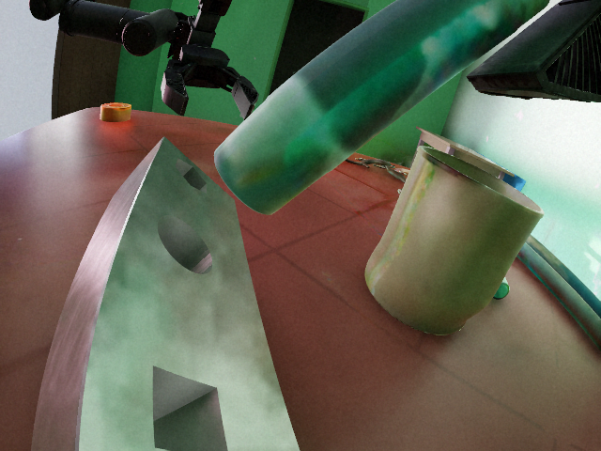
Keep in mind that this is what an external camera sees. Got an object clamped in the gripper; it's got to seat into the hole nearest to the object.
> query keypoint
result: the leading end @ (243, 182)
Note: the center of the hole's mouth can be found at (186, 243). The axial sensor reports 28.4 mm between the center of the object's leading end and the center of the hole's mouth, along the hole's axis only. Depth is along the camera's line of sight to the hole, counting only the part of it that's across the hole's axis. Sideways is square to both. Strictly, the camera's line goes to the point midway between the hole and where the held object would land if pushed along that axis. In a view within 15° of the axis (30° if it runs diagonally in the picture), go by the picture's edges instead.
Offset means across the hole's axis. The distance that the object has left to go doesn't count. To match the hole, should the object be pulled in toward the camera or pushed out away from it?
Pushed out

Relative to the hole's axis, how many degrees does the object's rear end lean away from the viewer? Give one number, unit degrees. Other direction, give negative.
-8

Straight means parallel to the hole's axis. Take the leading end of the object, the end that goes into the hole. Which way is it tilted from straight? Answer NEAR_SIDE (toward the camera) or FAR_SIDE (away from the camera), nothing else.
FAR_SIDE

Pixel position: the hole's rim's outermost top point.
(161, 216)

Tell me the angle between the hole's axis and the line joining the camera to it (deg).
62°

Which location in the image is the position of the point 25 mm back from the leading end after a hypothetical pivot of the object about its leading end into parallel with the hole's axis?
(328, 111)

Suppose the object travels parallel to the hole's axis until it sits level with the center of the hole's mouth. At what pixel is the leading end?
(166, 256)
